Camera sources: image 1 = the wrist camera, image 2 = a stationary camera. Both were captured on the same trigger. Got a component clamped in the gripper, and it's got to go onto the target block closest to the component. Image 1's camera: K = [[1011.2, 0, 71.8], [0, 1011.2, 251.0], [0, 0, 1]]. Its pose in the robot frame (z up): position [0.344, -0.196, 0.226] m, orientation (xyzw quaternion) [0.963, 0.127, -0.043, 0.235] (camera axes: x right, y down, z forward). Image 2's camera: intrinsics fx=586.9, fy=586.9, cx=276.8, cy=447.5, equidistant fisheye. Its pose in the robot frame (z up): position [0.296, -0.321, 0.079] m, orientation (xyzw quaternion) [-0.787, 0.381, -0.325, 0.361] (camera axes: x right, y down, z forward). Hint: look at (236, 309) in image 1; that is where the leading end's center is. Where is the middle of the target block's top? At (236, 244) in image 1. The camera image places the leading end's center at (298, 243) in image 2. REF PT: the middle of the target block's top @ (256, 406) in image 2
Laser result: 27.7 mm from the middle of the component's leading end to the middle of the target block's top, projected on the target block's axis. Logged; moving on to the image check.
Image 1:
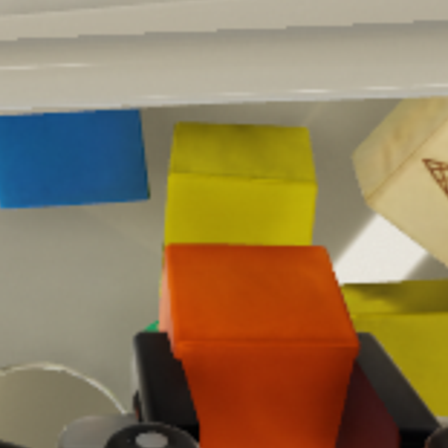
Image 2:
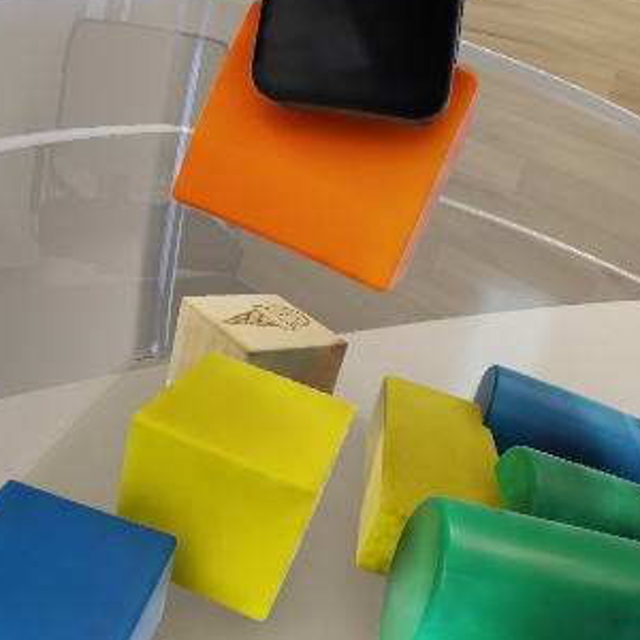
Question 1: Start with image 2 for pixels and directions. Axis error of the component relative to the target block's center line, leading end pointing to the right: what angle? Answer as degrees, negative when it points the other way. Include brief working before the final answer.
Leading end at (298, 243)
10 mm back along its center line: (326, 181)
If it were straight, that would be at (315, 178)
The difference has a component of 11.4 px to the right
At about 7.16 px/mm, that's 11.4 / 7.16 = 1.6 mm
Its back end leans asin(1.6 / 10) = 9° that way, so its leading end points to the left
Answer: -9
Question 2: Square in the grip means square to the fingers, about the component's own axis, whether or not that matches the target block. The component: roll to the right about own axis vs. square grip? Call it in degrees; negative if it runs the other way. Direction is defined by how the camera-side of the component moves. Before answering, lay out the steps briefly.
Across its leading end, its midline runs from (208, 204) to (393, 289)
Square in the fingers, that would run from (208, 204) to (393, 289)
So it's rolled about 0°
Answer: 0
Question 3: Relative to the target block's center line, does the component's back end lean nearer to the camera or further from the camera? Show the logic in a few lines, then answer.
If it were straight, the component would be seen about 78° from end-on
It's seen about 85° from end-on
Its back end leans 85 - 78 = 7° further from the camera, so its leading end points nearer to the camera
Answer: Further
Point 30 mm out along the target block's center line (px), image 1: (237, 316)
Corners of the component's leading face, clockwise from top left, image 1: (164, 240), (327, 241), (302, 372), (153, 372)
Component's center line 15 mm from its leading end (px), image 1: (250, 362)
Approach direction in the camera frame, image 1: [0.14, -0.44, 0.89]
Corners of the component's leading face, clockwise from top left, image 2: (165, 197), (239, 210), (400, 285), (384, 296)
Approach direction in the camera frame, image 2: [-0.24, 0.82, 0.53]
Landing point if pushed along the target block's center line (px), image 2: (255, 406)
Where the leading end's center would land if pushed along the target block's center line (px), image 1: (236, 244)
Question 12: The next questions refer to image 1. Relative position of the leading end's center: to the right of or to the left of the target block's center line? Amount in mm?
0.1 mm left
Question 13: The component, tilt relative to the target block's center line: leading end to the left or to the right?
Left
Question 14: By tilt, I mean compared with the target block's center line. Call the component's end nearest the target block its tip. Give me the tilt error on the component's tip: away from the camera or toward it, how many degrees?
Toward the camera, 8°
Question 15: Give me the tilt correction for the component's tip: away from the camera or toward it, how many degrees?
Away from the camera, 8°
